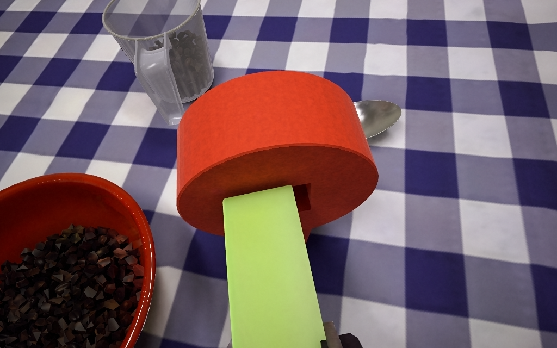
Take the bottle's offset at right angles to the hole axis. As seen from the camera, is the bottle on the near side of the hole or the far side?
near
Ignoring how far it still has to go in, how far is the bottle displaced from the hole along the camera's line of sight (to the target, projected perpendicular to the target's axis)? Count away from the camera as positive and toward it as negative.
-6.9 mm
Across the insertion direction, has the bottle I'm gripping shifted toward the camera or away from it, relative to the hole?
It has shifted toward the camera.
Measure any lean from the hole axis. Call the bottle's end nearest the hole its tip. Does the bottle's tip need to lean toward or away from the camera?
It needs to lean toward the camera.
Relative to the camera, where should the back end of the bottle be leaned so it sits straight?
Away from the camera
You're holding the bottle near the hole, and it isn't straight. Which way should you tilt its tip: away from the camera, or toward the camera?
toward
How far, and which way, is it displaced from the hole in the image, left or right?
9.0 mm left
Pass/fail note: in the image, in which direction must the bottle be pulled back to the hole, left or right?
Right
